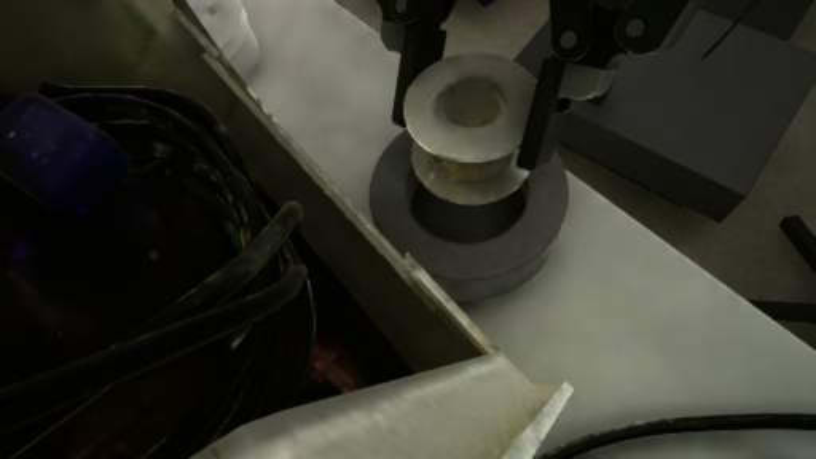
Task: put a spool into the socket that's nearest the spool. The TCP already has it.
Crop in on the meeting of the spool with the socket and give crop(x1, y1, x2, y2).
crop(330, 0, 630, 300)
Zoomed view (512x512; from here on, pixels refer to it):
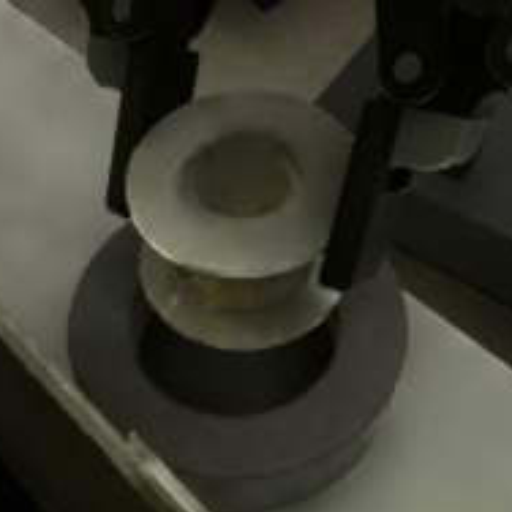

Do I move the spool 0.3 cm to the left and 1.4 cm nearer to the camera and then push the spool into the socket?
No. Swing the spool's back end 2° nearer to the camera, pivoting on its bottom. Then make that move, and push it straight in.
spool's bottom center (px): (242, 261)
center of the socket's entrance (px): (233, 319)
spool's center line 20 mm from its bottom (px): (243, 209)
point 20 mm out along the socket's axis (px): (231, 274)
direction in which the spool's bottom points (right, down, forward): [0.11, 0.46, 0.88]
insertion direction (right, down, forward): [0.12, 0.43, 0.90]
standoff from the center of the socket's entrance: 0.5 cm
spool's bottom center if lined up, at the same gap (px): (232, 309)
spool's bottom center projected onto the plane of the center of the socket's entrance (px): (243, 272)
